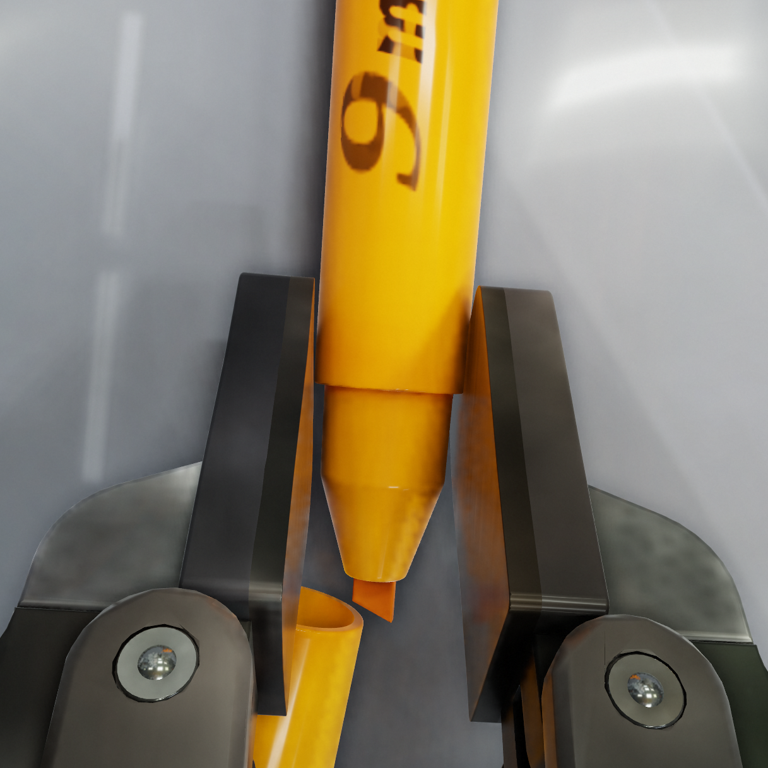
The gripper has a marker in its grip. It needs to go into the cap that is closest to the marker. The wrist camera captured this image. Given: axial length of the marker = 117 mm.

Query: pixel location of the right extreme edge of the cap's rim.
(354, 619)

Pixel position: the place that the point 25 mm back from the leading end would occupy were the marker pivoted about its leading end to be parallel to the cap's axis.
(432, 404)

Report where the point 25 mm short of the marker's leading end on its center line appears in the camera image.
(393, 397)

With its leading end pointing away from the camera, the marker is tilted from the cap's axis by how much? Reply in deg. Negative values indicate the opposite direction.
0

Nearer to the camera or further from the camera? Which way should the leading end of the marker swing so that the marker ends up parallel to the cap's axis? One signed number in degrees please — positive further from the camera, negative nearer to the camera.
0

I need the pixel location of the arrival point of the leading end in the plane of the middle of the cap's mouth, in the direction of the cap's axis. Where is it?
(373, 631)

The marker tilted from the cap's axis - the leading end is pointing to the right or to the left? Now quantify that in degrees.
10 degrees right

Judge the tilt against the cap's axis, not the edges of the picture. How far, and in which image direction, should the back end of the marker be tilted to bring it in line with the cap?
10° to the right

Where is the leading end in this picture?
(377, 619)

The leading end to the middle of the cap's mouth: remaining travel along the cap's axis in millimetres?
1 mm

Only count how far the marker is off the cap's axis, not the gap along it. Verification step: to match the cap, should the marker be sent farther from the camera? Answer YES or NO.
YES

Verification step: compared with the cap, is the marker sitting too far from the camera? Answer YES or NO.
NO

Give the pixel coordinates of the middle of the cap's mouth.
(297, 604)

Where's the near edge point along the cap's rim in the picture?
(289, 622)
